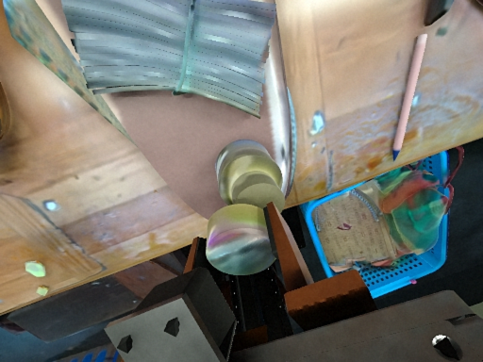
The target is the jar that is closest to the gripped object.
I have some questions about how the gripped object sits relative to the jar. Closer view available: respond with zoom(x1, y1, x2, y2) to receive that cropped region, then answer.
zoom(160, 80, 330, 250)
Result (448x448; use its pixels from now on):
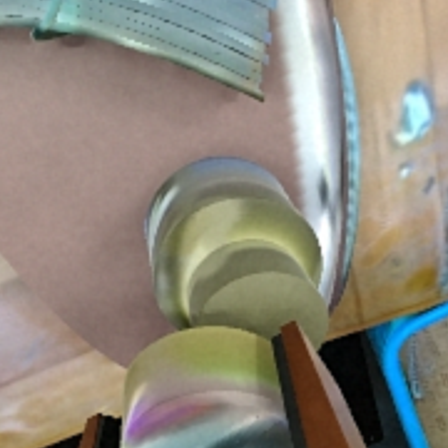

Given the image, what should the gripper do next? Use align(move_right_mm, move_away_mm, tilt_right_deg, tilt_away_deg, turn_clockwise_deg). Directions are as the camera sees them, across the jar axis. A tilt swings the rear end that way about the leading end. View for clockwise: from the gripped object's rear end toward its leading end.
align(18.2, -8.9, 6, -6, 0)

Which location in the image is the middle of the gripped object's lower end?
[211, 392]

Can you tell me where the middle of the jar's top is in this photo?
[262, 331]

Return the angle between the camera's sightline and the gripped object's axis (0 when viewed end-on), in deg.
47.9 degrees

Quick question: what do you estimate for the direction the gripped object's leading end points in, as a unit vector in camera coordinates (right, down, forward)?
[-0.08, -0.56, 0.82]

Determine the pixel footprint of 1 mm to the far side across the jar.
2.9

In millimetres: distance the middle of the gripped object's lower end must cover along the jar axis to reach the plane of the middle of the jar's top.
8 mm

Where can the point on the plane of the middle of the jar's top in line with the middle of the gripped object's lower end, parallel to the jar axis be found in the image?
[207, 374]

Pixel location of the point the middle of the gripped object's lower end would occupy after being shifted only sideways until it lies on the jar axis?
[268, 348]
